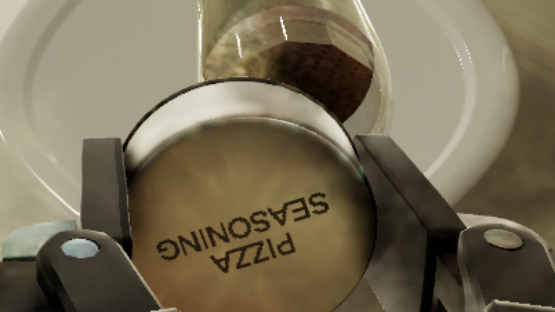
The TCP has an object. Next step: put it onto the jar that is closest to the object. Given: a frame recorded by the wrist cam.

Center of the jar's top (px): [298, 121]
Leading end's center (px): [236, 190]
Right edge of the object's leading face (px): [361, 171]
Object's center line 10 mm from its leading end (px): [243, 220]
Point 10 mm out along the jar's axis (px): [304, 145]
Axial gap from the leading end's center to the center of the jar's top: 22 mm
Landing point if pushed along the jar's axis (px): [232, 131]
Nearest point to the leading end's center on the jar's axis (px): [311, 179]
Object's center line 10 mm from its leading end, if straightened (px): [238, 221]
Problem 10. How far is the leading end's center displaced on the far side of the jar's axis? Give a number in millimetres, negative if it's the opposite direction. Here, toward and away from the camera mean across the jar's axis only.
1
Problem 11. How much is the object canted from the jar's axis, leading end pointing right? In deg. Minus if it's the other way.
-5
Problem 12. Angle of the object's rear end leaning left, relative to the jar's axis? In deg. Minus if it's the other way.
-5
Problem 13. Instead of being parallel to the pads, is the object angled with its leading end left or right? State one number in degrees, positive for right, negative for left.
4
